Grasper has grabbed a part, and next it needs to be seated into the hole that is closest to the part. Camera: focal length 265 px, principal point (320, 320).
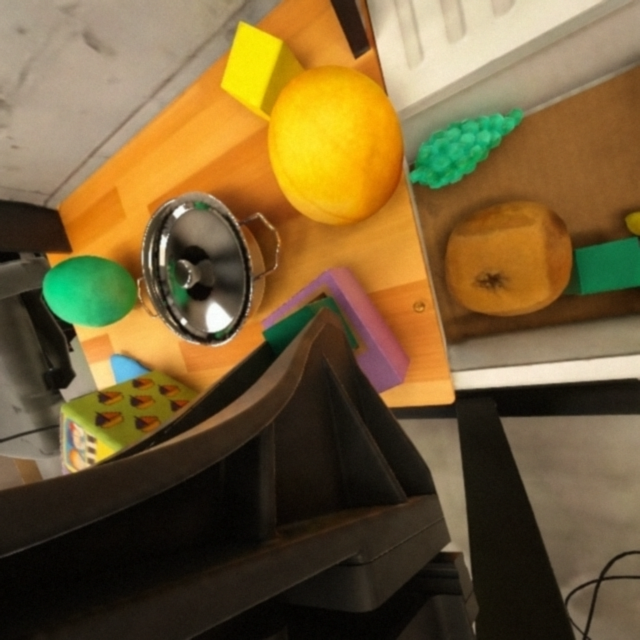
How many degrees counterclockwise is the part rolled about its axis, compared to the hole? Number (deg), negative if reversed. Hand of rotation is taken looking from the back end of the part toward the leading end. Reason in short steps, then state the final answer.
Across its leading end, its midline runs from (310, 307) to (336, 354)
Matched to the hole, that would run from (308, 309) to (338, 353)
So it's rolled about 5° clockwise
=> -5
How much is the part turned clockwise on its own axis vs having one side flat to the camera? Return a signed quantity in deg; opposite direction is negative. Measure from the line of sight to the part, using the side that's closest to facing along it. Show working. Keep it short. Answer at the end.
Across its leading end, its midline runs from (310, 307) to (336, 354)
Square to the camera, that would run from (308, 309) to (338, 353)
So it's rolled about 5° clockwise
=> 5
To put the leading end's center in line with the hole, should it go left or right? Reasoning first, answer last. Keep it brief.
Leading end at (323, 331), hole at (317, 334)
Gap along the axis ≈ 0.5 mm
Pushed straight in, it lands at (323, 331)
Its miss has a component of 6.1 px right
Scale that way ≈ 1.67 px/mm
Offset = 6.1 / 1.67 = 3.7 mm
=> left
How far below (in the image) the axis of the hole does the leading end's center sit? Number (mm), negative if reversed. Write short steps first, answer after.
Leading end at (323, 331), hole at (317, 334)
Gap along the axis ≈ 0.5 mm
Pushed straight in, it lands at (323, 331)
Its miss has a component of 4.7 px up in the image
Scale that way ≈ 1.75 px/mm
Offset = 4.7 / 1.75 = 2.7 mm
=> -2.7
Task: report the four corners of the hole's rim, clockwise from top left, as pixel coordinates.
(280, 324), (323, 291), (360, 347), (312, 374)
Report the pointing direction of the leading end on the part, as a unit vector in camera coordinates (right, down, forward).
[0.41, -0.22, 0.89]
